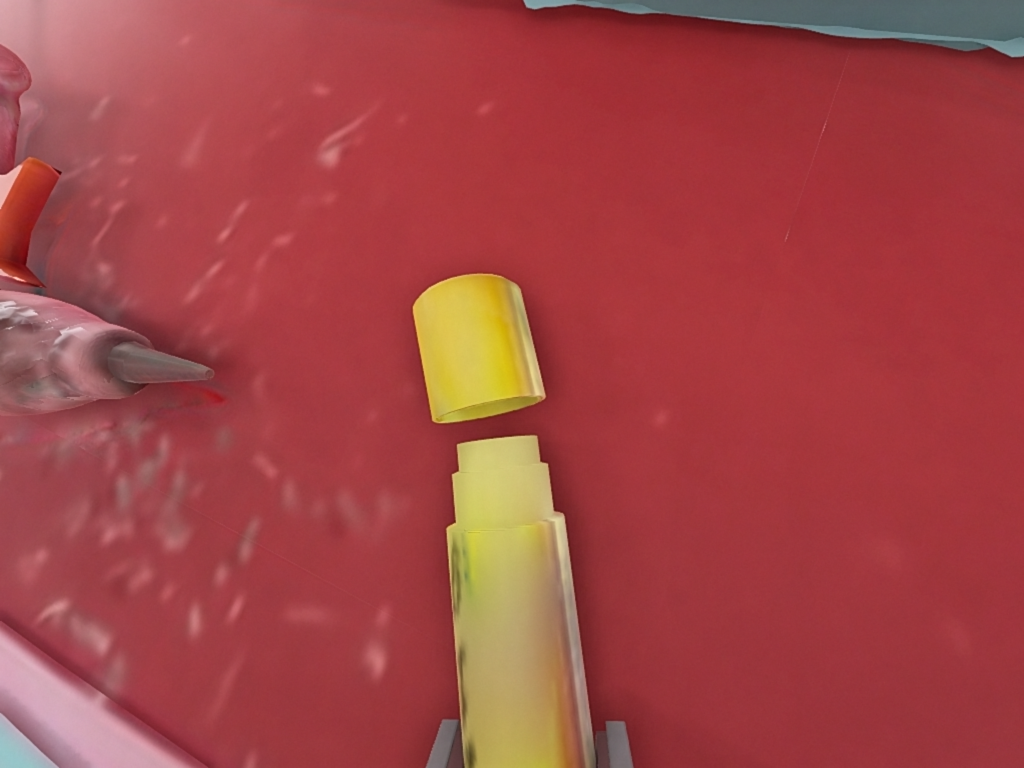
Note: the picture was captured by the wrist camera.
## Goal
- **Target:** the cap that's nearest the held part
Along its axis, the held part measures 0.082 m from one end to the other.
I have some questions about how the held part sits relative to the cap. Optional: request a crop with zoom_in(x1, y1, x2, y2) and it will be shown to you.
zoom_in(290, 238, 820, 768)
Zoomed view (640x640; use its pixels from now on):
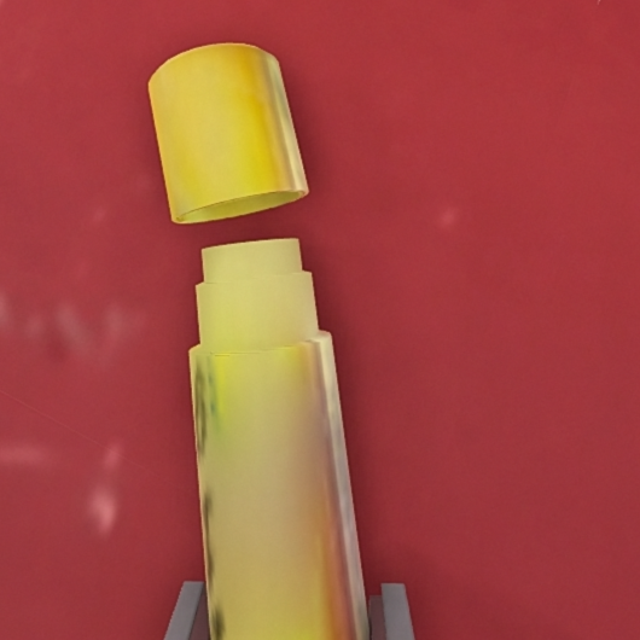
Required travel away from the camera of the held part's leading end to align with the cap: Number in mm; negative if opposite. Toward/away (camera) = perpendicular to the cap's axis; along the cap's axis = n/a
-2.2
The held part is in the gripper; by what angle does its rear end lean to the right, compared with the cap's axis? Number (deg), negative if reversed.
-6
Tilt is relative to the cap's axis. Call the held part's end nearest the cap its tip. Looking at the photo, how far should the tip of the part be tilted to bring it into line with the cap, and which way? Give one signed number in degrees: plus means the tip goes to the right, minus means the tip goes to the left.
-6°
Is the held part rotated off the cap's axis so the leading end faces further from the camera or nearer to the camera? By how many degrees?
0°
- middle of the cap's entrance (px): (241, 207)
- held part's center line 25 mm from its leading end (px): (265, 394)
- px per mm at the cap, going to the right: 5.7
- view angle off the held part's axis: 87°
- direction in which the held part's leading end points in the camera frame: [-0.11, -0.98, 0.19]
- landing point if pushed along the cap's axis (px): (242, 208)
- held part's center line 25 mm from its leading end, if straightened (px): (281, 391)
